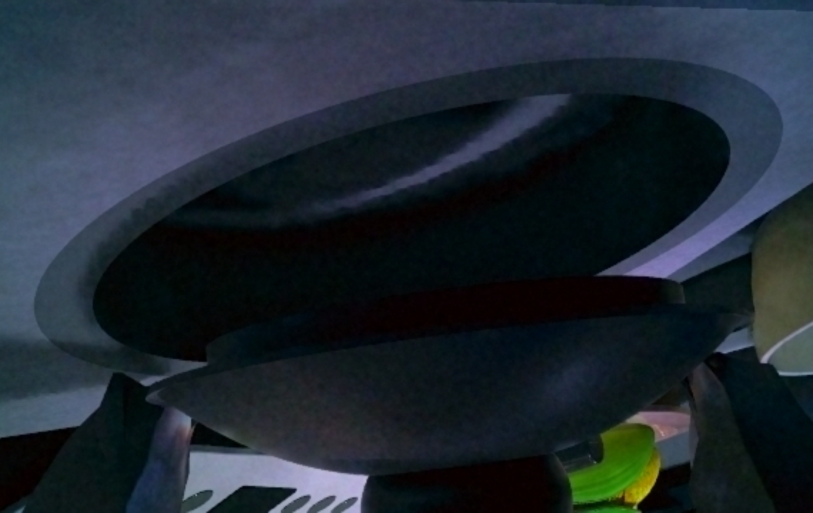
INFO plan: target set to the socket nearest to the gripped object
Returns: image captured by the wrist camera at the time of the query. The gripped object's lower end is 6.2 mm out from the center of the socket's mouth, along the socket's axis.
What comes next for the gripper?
Tilt the gripped object's rear end 8 deg to the right and 8 deg toward the viewer, pivoting on its leading end. Move the gripped object 4.0 mm toward the viewer. Then guide it straight in.

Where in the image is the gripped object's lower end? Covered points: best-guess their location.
x=444, y=324

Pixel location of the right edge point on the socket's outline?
x=724, y=174

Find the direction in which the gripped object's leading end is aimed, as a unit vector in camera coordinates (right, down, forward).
[-0.13, -0.98, 0.18]

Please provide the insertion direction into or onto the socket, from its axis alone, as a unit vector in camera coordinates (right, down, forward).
[-0.25, -0.92, 0.31]

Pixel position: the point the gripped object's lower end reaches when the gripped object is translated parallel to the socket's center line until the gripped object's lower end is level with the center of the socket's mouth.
x=429, y=267

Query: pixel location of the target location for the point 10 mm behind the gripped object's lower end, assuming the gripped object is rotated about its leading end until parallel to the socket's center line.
x=470, y=420
